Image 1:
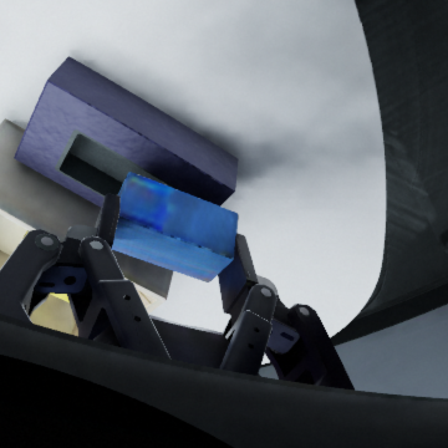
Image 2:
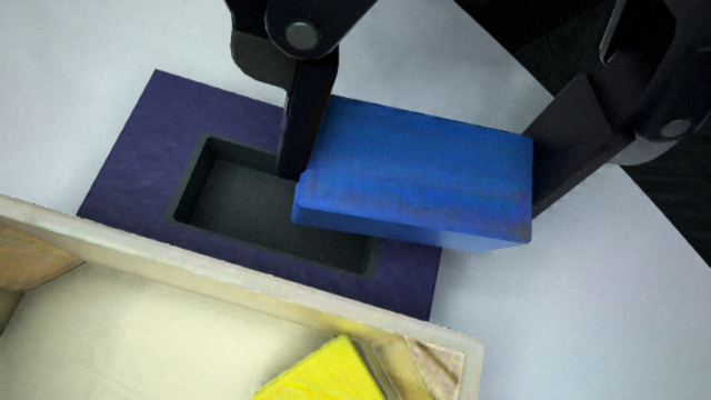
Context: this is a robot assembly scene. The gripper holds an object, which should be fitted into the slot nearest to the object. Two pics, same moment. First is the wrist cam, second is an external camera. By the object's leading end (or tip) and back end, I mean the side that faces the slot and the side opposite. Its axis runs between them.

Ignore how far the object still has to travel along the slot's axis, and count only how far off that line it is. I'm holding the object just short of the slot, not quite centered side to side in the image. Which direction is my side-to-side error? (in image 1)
Rightward.
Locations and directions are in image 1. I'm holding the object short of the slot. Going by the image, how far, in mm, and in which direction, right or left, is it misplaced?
33.2 mm, right
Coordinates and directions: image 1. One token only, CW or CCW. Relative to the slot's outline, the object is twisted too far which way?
CCW
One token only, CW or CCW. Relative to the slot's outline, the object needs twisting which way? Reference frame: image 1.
CW
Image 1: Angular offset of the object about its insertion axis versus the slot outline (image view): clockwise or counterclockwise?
counterclockwise
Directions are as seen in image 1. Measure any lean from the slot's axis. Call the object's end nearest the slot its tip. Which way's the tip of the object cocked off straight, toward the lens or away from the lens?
Toward
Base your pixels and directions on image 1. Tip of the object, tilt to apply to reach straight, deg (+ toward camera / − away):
-8°
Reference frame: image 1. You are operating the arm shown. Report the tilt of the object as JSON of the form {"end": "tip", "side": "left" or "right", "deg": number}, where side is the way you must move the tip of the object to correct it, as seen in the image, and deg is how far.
{"end": "tip", "side": "right", "deg": 3}
